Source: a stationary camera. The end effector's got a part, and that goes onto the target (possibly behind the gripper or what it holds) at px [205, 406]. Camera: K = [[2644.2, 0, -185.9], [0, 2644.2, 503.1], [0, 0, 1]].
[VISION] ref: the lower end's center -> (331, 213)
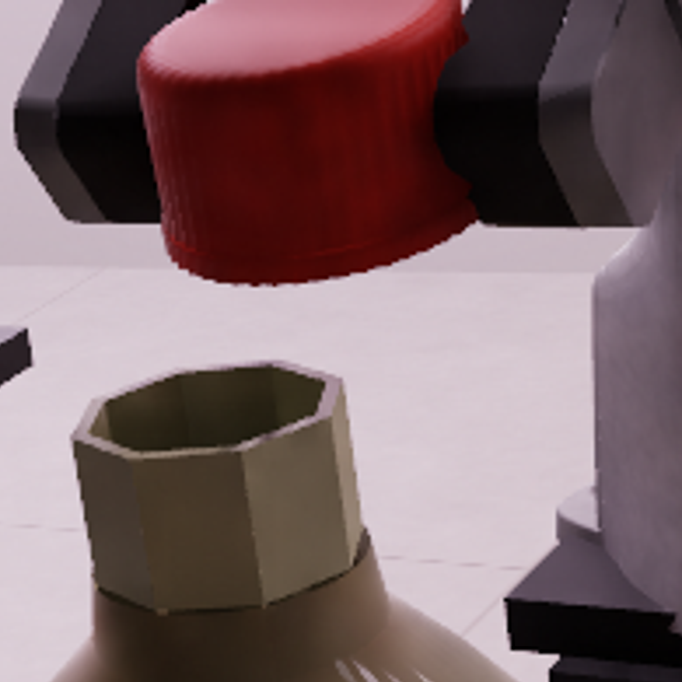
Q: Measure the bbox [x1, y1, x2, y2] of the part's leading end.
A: [166, 145, 502, 288]

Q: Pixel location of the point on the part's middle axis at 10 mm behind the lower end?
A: (311, 113)

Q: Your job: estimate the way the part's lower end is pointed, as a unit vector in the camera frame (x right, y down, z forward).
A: [0.26, 0.87, 0.43]

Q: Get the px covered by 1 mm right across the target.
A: 11.1

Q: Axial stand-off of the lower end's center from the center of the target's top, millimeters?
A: 13.4 mm

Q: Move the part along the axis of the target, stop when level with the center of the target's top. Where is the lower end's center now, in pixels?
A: (349, 350)

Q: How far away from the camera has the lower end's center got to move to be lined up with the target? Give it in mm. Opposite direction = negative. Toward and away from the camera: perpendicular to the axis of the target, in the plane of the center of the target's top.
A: -10.1

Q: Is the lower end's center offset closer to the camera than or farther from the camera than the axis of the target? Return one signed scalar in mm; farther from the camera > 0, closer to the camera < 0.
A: 10.1

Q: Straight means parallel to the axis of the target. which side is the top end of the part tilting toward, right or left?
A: left

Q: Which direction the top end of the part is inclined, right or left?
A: It is inclined to the left.

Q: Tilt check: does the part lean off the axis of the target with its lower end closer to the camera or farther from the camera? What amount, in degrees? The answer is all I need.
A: 6° farther

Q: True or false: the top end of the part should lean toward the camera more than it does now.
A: False
